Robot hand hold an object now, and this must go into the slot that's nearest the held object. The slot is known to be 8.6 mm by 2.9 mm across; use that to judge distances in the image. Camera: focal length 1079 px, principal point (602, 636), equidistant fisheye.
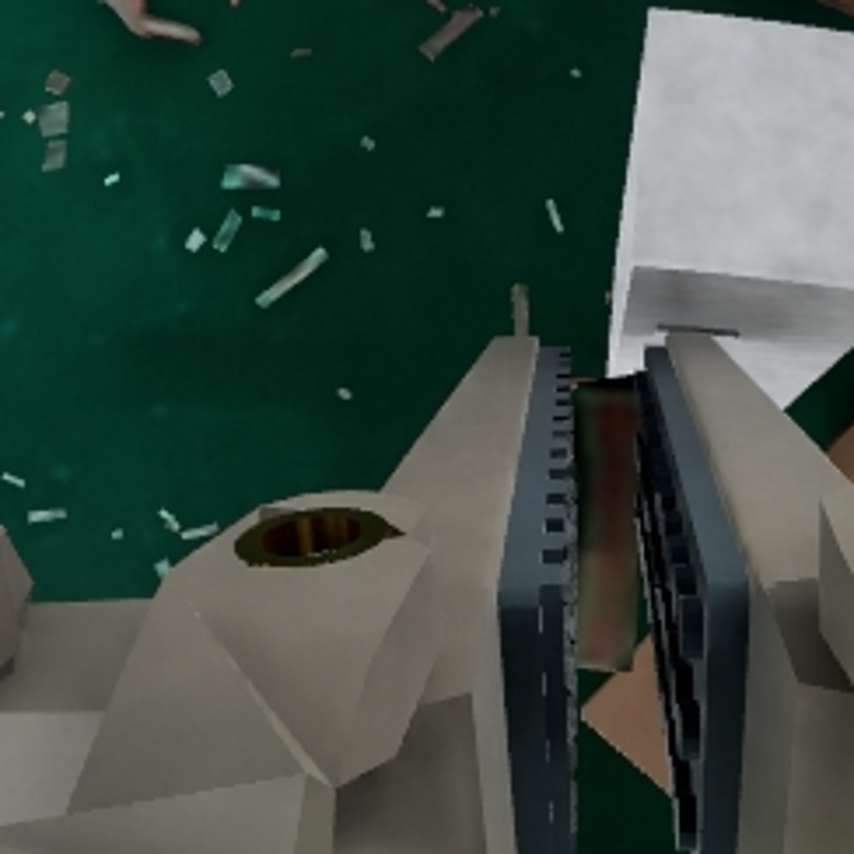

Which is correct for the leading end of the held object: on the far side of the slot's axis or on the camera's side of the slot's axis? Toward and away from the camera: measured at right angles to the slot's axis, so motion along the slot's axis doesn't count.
Camera's side
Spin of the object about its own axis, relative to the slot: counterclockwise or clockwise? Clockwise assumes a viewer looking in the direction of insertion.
Counterclockwise
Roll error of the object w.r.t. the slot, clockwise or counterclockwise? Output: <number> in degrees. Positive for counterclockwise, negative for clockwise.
16
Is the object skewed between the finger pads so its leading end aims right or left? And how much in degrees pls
Right, 6 degrees
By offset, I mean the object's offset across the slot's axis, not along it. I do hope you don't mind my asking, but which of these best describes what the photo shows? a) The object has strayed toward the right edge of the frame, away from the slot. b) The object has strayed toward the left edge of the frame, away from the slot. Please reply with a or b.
b
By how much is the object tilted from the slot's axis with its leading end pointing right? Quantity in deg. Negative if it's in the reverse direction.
0
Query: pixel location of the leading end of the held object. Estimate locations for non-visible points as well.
(617, 372)
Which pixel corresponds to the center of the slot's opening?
(698, 330)
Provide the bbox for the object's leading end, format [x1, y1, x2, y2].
[576, 368, 658, 375]
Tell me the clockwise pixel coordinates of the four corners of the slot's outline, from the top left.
(657, 323), (741, 331), (737, 338), (655, 330)
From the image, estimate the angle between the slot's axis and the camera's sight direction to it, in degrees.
75 degrees
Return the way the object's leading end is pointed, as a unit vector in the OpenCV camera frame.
[0.08, -1.00, -0.04]
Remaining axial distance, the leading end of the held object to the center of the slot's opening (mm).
5.6 mm
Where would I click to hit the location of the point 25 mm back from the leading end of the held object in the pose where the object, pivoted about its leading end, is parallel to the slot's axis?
(599, 623)
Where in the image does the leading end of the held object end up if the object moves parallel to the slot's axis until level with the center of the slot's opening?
(621, 318)
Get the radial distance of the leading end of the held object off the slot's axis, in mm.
8.3 mm
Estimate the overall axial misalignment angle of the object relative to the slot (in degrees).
1 degree
